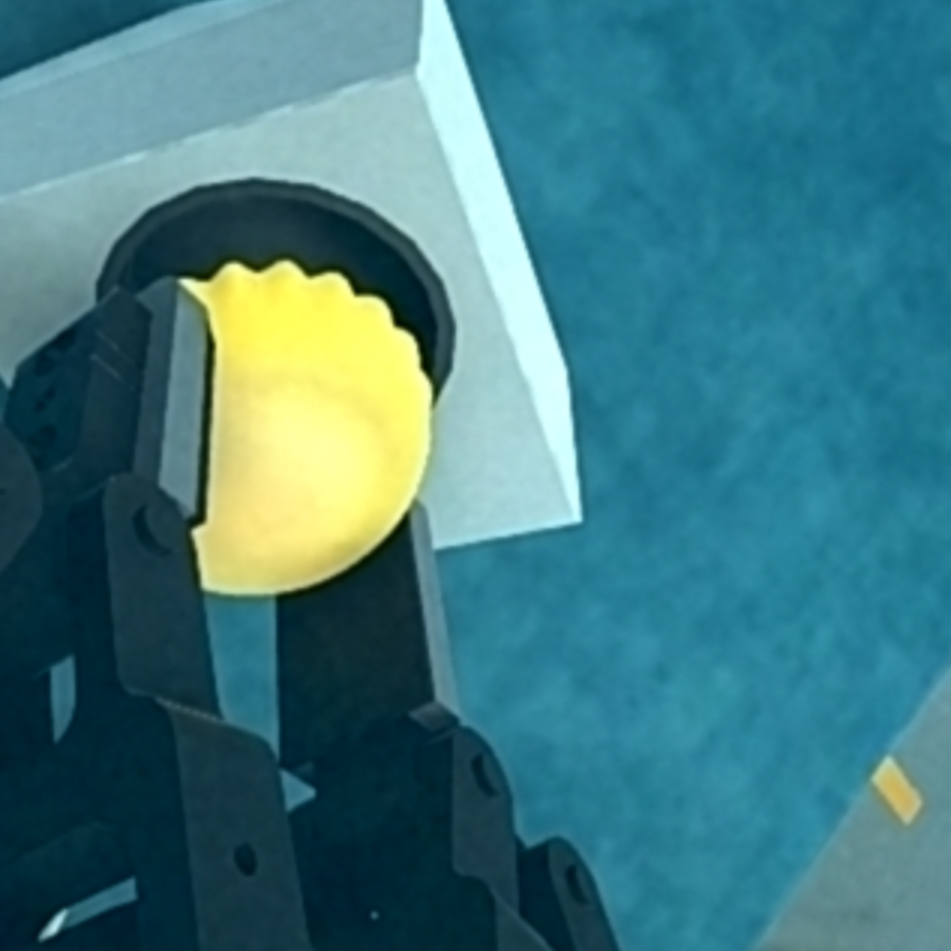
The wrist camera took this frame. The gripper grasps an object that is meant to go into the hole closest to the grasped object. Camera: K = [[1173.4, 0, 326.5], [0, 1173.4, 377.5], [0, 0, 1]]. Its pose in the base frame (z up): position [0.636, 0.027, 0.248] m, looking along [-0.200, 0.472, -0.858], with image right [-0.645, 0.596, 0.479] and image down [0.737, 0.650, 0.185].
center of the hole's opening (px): [273, 337]
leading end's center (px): [251, 404]
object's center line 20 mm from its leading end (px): [274, 494]
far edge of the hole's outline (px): [248, 452]
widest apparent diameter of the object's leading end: 328 px
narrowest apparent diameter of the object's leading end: 269 px
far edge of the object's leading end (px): [232, 533]
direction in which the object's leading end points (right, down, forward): [-0.19, -0.53, 0.83]
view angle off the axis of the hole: 39°
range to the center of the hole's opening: 17.1 cm
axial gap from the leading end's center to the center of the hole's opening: 15.0 mm
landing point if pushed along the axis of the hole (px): [266, 336]
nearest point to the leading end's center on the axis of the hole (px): [259, 405]
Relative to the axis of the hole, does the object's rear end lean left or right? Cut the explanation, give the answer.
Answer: right
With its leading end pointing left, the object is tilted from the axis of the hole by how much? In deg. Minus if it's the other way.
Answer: 15
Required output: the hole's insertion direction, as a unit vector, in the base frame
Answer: [-0.68, 0.00, -0.73]
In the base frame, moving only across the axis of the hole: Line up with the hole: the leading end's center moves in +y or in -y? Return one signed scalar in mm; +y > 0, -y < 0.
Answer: 0.6
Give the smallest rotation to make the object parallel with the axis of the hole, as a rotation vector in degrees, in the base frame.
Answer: [3, 18, -3]
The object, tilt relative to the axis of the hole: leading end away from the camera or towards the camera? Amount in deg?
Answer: away, 11°
